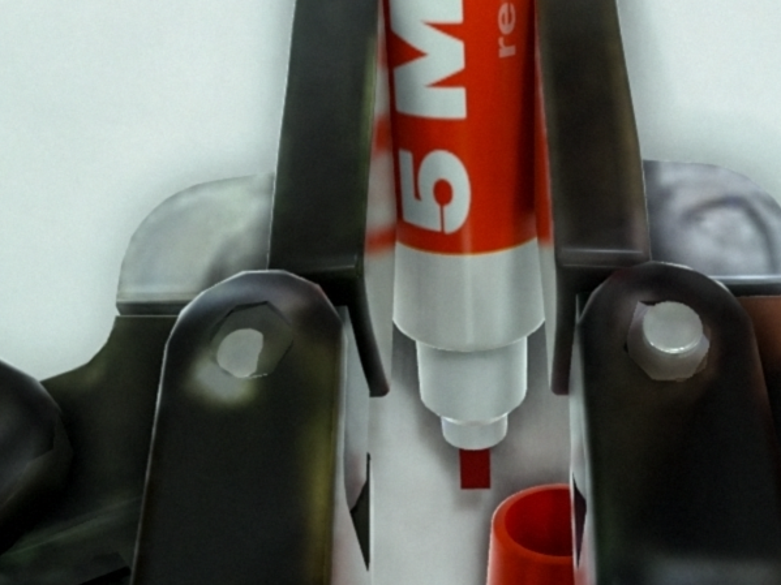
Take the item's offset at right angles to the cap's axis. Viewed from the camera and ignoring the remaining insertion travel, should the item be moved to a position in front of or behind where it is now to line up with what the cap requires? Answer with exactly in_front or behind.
in_front

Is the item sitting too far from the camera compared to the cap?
Yes

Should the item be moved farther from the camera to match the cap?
No

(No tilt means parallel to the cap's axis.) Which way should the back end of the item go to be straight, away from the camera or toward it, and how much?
Away from the camera, 4 degrees.

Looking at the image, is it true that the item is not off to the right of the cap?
Yes

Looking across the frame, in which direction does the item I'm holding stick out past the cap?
To the left.
